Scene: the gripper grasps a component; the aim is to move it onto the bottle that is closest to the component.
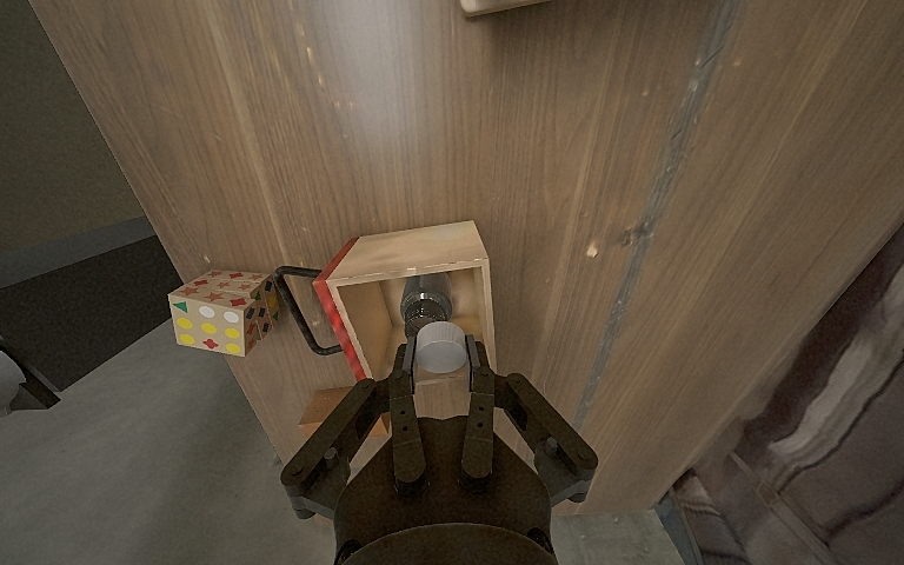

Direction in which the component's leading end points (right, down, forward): [-0.05, -0.60, 0.80]
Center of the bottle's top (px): (424,332)
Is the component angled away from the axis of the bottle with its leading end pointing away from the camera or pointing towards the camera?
Towards
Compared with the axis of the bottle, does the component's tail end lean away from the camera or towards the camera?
Away
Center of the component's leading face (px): (441,338)
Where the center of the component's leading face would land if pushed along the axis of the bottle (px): (440,332)
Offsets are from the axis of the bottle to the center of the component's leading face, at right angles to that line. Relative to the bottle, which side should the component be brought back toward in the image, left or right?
Left
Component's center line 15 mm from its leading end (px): (441,354)
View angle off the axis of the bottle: 40 degrees
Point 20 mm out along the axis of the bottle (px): (423,350)
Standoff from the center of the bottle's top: 7.3 mm
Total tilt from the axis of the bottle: 8 degrees
